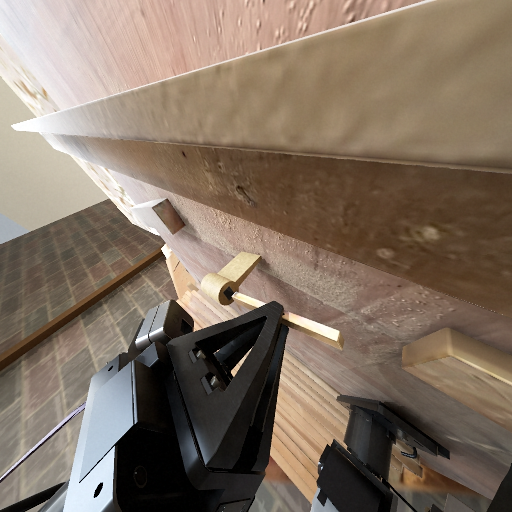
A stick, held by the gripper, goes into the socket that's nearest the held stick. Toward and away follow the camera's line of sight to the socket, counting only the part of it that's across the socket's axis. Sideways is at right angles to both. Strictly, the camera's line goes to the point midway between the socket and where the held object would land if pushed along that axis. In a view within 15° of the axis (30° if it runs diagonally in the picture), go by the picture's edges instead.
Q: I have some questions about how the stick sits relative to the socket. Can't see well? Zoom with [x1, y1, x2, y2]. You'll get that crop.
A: [190, 240, 290, 340]
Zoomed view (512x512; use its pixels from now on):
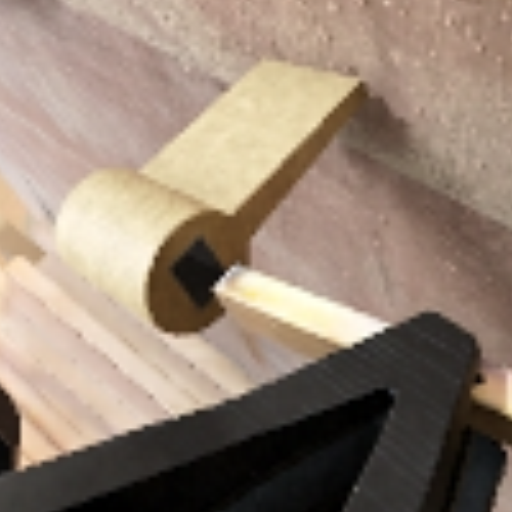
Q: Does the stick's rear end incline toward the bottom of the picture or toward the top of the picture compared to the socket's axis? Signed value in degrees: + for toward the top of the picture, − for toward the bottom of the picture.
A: 5
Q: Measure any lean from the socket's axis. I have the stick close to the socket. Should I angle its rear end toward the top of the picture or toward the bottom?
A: Bottom
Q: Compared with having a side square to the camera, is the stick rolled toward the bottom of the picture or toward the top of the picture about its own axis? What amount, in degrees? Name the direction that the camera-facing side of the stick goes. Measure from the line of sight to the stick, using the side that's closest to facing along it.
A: Unclear from this view: probably between 31 degrees up and 2 degrees up. I'd look again from closer, or from another side.
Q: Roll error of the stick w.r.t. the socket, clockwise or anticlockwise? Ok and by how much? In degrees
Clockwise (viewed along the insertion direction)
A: Can't tell exactly from this view: probably between 27 degrees clockwise and 3 degrees anticlockwise. A closer look or another angle would help.
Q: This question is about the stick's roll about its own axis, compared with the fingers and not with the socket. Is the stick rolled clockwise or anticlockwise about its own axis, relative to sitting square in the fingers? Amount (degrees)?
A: Unclear from this view: probably between 20 degrees clockwise and 9 degrees anticlockwise. A closer look or another angle would help.
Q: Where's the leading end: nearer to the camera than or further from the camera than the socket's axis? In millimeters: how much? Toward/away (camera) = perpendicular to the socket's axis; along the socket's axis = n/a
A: Nearer, 0.2 mm
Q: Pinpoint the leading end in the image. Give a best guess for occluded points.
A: (234, 294)
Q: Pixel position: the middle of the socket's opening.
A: (200, 273)
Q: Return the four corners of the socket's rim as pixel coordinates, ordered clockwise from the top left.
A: (200, 236), (229, 277), (201, 309), (169, 269)
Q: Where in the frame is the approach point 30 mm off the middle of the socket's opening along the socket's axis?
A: (294, 326)
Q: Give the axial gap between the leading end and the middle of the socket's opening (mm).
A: 12.0 mm
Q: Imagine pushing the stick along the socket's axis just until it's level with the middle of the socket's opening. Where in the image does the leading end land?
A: (199, 274)
